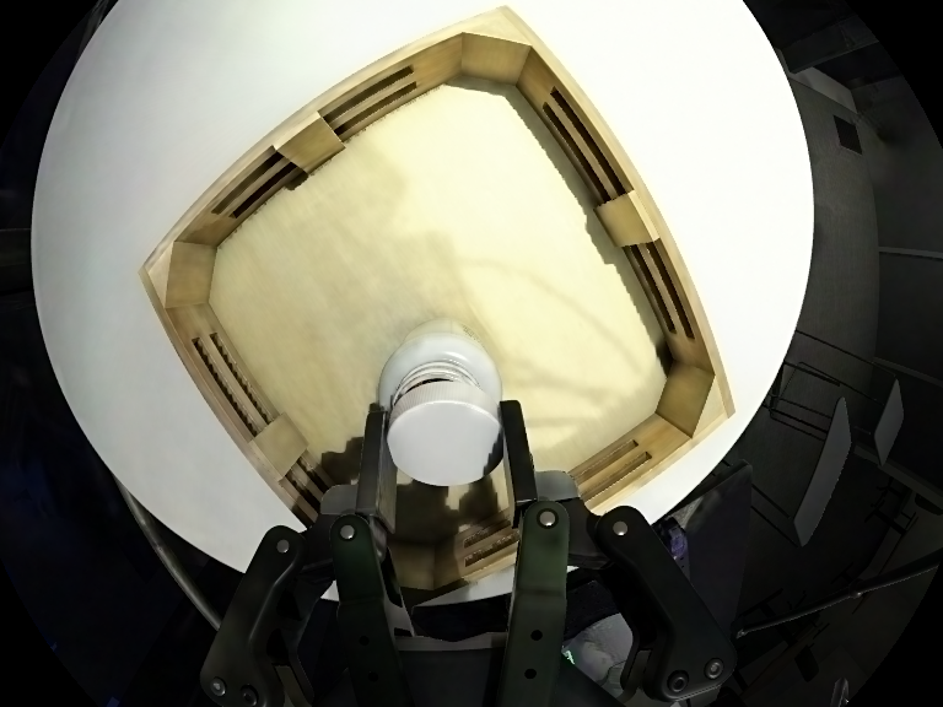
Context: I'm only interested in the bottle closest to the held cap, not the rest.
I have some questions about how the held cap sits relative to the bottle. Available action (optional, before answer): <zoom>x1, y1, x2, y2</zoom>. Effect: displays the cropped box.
<zoom>330, 370, 530, 570</zoom>
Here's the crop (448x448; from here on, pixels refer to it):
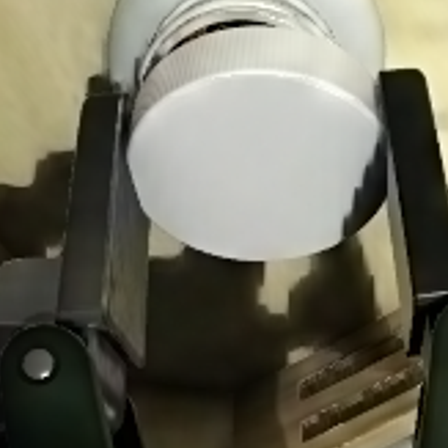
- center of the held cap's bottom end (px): [260, 130]
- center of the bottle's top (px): [241, 110]
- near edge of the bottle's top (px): [246, 9]
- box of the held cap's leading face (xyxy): [133, 25, 387, 215]
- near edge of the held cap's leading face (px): [267, 25]
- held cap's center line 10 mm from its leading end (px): [259, 174]
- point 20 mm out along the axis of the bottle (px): [238, 162]
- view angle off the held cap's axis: 41.8°
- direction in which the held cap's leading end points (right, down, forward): [-0.05, -0.50, 0.87]
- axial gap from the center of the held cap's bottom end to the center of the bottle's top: 8.0 mm
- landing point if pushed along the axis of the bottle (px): [260, 111]
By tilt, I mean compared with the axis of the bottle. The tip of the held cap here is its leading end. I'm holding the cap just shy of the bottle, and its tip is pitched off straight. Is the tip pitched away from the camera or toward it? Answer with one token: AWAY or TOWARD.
TOWARD
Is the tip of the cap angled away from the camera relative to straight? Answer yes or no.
no
